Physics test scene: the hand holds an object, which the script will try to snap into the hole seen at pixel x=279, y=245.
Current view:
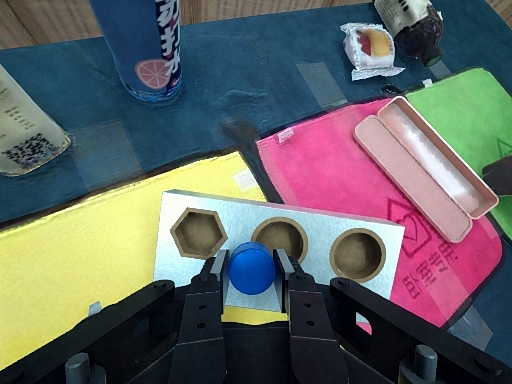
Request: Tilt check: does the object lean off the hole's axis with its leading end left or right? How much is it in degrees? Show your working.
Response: Leading end at (251, 263)
10 mm back along its center line: (251, 268)
If it were straight, that would be at (251, 269)
The difference has a component of 0.4 px right
At about 1.56 px/mm, that's 0.4 / 1.56 = 0.3 mm
Its back end leans asin(0.3 / 10) = 2° that way, so its leading end points left
So: left, 2°
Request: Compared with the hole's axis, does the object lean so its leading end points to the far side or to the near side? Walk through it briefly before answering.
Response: Leading end at (251, 263)
10 mm back along its center line: (251, 268)
If it were straight, that would be at (251, 269)
The difference has a component of 1.1 px to the near side
At about 1.5 px/mm, that's 1.1 / 1.5 = 0.7 mm
Its back end leans asin(0.7 / 10) = 4° that way, so its leading end points to the far side
So: far side
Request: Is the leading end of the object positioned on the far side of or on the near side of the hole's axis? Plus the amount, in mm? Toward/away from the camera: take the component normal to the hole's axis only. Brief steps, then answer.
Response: Leading end at (251, 263), hole at (279, 245)
Gap along the axis ≈ 4.9 mm
Pushed straight in, it lands at (251, 260)
Its miss has a component of 10.0 px to the far side
Scale that way ≈ 1.37 px/mm
Offset = 10.0 / 1.37 = 7.3 mm
So: far side, 7.3 mm
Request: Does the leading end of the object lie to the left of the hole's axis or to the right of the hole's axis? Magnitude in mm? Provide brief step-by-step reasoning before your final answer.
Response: Leading end at (251, 263), hole at (279, 245)
Gap along the axis ≈ 4.9 mm
Pushed straight in, it lands at (251, 260)
Its miss has a component of 30.1 px left
Scale that way ≈ 1.42 px/mm
Offset = 30.1 / 1.42 = 21.2 mm
So: left, 21.2 mm
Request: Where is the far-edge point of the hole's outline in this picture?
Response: (283, 268)
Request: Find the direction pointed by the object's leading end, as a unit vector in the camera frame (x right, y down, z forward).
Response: [-0.03, -0.02, 1.00]
